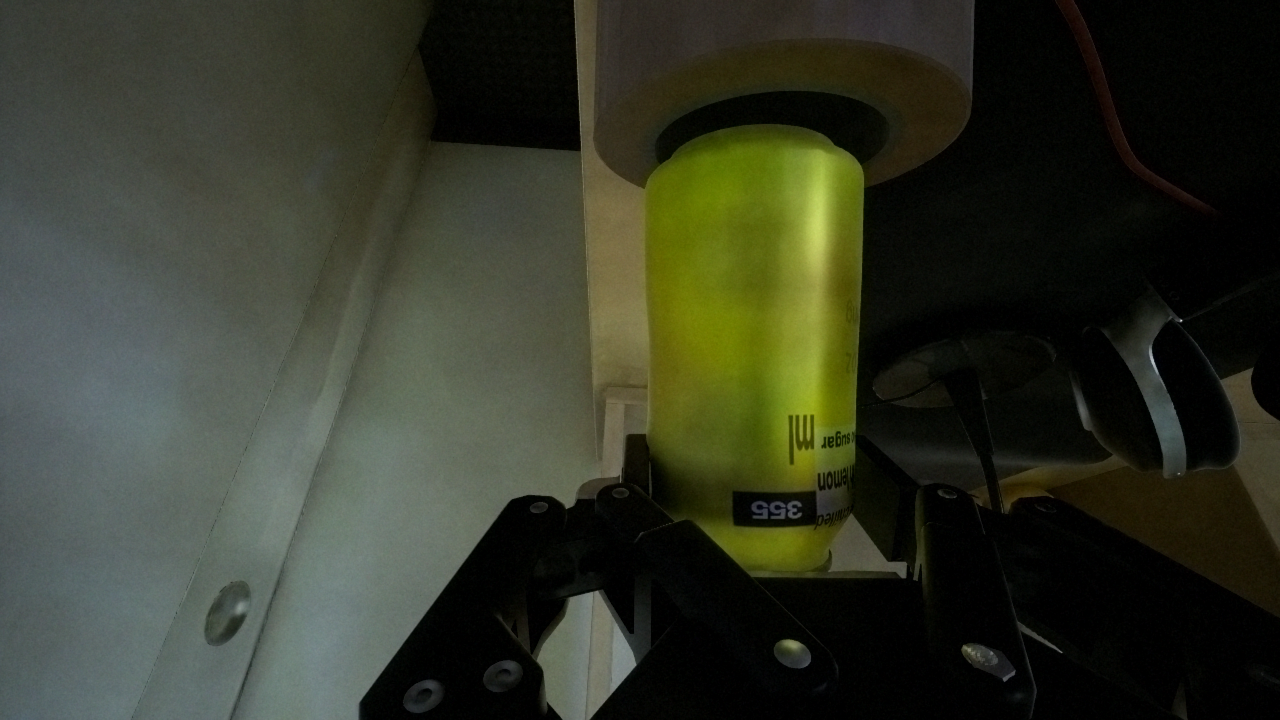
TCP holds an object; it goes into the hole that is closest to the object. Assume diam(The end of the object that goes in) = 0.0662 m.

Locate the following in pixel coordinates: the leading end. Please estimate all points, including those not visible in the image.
(750,159)
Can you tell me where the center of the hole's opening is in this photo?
(765,151)
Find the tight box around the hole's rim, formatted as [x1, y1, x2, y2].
[654, 90, 889, 190]
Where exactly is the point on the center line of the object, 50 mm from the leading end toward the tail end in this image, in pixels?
(746,319)
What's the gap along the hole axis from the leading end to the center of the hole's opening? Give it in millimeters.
0.1 mm
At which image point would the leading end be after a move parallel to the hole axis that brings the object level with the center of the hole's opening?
(750,159)
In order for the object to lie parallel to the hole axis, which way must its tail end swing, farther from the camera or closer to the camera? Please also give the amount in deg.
Closer, 1°
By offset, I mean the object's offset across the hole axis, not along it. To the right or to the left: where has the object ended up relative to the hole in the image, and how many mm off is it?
To the left, 4.5 mm
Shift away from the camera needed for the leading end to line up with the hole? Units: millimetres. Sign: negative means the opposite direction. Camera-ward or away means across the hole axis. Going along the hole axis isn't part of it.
-5.5
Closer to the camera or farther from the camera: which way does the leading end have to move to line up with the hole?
Closer
